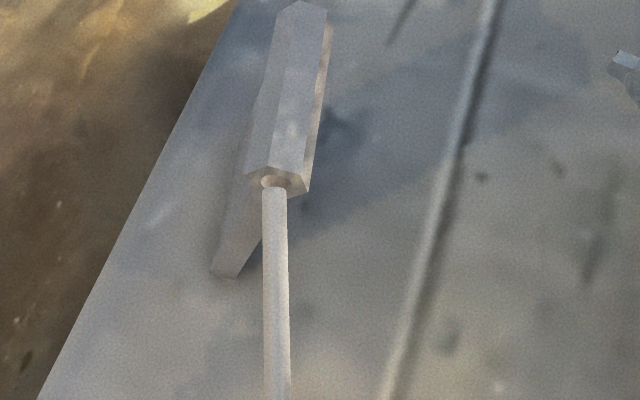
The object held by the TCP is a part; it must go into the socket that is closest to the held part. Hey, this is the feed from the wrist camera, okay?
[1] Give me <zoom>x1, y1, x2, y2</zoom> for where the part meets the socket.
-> <zoom>50, 20, 400, 370</zoom>
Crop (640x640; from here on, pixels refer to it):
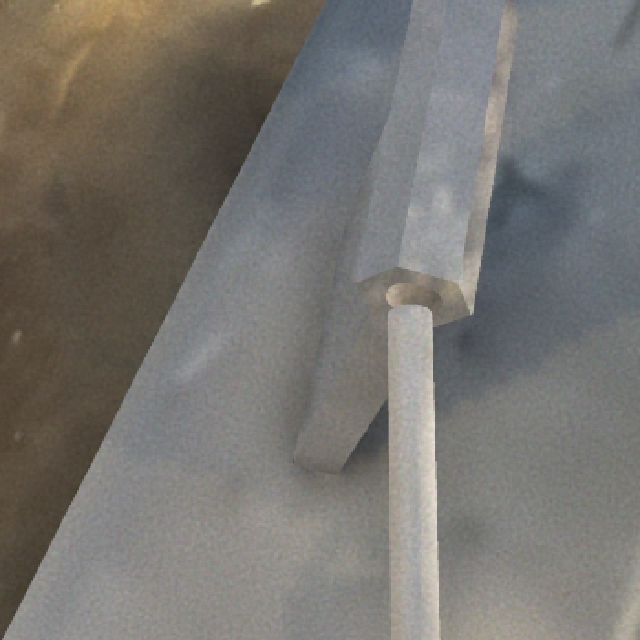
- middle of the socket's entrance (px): [413, 299]
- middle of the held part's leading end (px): [409, 310]
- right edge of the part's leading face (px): [432, 310]
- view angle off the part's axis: 69°
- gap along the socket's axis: 7.7 mm
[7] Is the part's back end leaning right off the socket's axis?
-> yes
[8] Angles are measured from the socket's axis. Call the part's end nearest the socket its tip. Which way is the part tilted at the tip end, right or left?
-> Left
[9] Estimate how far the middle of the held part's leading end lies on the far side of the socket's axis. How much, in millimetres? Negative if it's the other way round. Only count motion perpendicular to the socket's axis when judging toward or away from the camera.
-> -11.2
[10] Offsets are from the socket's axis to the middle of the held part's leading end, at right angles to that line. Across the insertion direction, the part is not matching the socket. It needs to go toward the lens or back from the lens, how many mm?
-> Back from the lens, 11.2 mm.
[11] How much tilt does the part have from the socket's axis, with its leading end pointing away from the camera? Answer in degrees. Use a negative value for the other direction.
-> -8
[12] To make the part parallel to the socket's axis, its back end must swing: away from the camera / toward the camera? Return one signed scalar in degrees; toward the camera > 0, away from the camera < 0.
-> +8
